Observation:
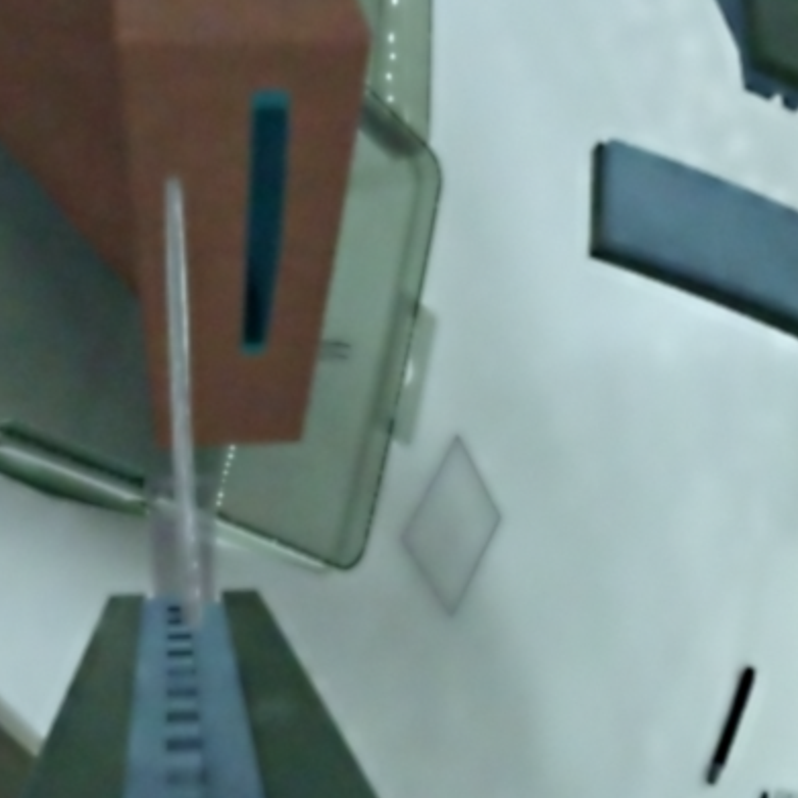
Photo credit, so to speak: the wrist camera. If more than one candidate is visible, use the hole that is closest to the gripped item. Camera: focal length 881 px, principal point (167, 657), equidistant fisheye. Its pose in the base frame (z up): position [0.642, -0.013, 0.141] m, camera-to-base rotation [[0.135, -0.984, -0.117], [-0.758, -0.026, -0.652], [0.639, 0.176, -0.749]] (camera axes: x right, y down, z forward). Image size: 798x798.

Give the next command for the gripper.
Tilt the gripped item's rear end 10° away from the viewer, pivoting on its leading end. Shift the gripped item 13.9 mm to the right and 3.0 mm toward the viewer. Then push it straight in.

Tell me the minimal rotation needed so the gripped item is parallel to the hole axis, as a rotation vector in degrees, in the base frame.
[2, -8, 6]

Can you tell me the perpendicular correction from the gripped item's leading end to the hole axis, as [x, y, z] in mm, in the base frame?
[4.2, -7.3, 11.4]

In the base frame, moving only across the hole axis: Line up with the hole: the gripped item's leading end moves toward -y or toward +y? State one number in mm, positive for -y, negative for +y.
7.3

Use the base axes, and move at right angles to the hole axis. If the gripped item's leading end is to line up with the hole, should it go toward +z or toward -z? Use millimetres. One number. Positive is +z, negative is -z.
11.4

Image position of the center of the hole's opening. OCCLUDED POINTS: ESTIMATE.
(263, 241)

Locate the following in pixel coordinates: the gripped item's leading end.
(180, 318)

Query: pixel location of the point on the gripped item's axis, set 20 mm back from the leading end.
(187, 414)

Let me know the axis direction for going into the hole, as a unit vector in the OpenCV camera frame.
[-0.05, -0.95, 0.30]

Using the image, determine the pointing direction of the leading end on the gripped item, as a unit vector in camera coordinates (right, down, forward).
[-0.04, -0.89, 0.46]

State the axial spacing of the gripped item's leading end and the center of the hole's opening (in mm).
11.6 mm

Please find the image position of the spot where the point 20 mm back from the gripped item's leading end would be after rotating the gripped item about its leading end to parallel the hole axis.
(187, 429)

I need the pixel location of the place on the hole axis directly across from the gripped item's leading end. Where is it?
(272, 297)

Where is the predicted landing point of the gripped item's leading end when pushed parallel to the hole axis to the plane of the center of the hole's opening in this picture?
(176, 263)
